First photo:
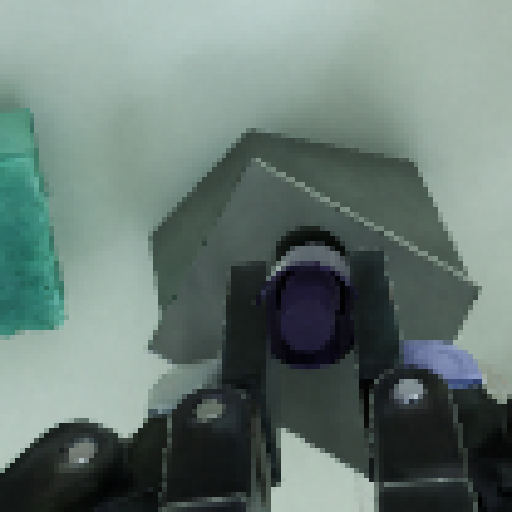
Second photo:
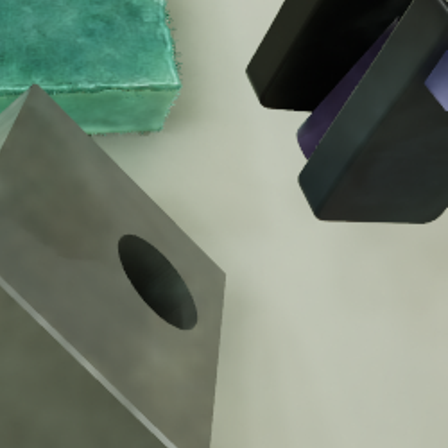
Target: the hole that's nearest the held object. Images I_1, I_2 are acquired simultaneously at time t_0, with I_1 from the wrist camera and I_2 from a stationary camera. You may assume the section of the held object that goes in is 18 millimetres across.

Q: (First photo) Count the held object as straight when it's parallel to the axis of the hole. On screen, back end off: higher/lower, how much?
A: Lower, 7°
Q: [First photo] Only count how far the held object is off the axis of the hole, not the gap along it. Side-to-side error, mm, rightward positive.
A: 2.0 mm
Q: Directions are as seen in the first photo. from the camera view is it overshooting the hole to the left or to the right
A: to the right
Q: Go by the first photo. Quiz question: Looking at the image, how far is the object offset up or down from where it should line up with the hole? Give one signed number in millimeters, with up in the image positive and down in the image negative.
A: +1.0 mm
